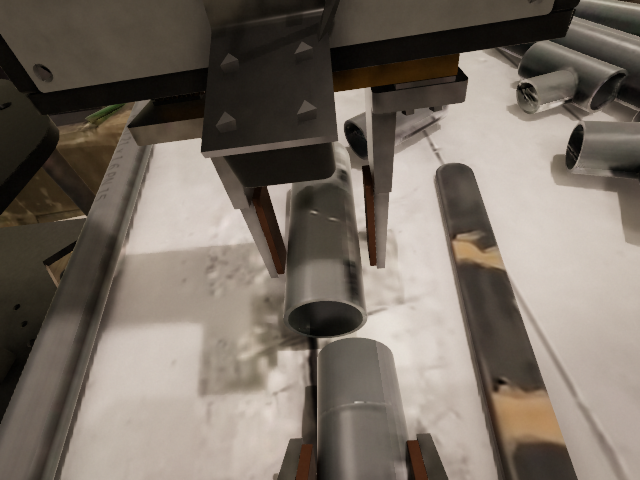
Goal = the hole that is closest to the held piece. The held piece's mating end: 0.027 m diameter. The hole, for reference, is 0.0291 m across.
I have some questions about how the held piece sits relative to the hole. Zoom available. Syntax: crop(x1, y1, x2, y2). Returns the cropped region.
crop(220, 180, 520, 480)
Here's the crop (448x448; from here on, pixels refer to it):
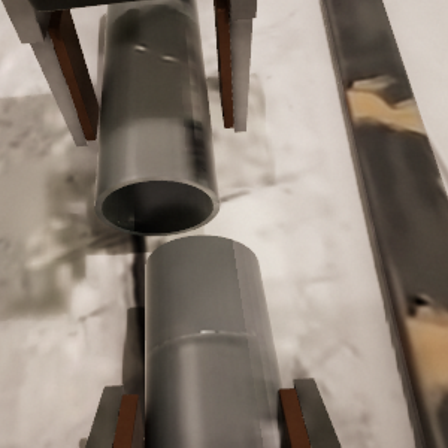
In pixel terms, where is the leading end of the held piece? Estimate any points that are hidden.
[202, 268]
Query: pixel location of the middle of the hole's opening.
[157, 207]
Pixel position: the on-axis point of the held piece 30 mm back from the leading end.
[210, 409]
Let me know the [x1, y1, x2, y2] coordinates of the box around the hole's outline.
[102, 179, 213, 231]
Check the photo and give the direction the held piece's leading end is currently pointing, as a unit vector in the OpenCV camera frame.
[0.03, -0.63, 0.78]
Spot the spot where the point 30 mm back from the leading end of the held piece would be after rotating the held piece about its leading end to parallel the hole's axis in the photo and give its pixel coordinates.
[214, 417]
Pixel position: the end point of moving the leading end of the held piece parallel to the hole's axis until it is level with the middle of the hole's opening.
[196, 201]
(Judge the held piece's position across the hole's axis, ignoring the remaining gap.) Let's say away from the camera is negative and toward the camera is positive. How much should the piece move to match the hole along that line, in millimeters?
-2.4 mm
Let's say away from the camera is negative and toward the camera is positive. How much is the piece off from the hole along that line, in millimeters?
+2.4 mm
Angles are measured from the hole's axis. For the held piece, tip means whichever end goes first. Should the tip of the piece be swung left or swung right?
It should be swung left.
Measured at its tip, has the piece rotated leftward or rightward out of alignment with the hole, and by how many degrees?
Rightward, 1.6°
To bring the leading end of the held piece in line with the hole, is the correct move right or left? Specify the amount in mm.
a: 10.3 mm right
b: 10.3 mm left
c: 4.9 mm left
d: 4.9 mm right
b
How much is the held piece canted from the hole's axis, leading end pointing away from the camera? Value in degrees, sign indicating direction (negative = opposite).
11.1
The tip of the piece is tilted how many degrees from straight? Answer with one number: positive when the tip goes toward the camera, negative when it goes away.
-11.1°
